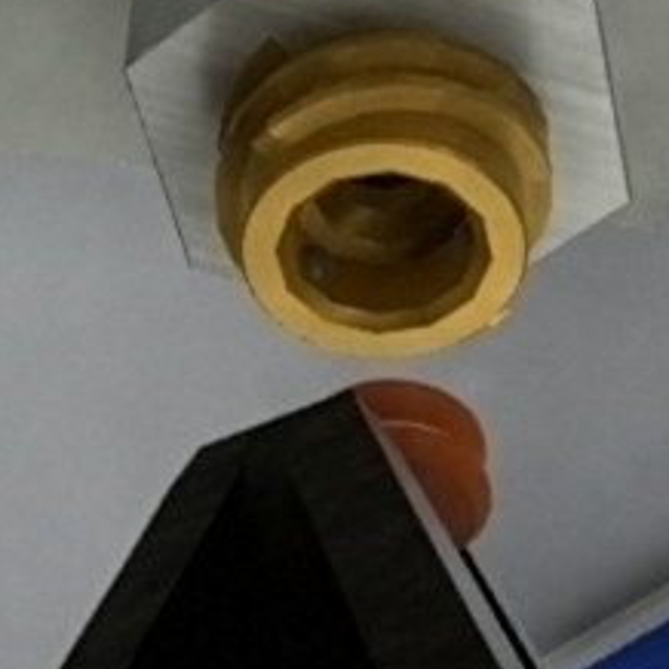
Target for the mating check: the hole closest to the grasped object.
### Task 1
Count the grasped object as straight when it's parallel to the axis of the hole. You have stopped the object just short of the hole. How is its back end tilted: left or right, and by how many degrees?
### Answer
Right, 3°
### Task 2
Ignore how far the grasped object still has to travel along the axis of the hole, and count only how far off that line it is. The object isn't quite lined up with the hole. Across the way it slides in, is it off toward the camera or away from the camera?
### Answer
toward
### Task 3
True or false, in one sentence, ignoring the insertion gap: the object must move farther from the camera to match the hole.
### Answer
True, it must move farther from the camera.
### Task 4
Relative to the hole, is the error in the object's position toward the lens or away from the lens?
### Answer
Toward the lens
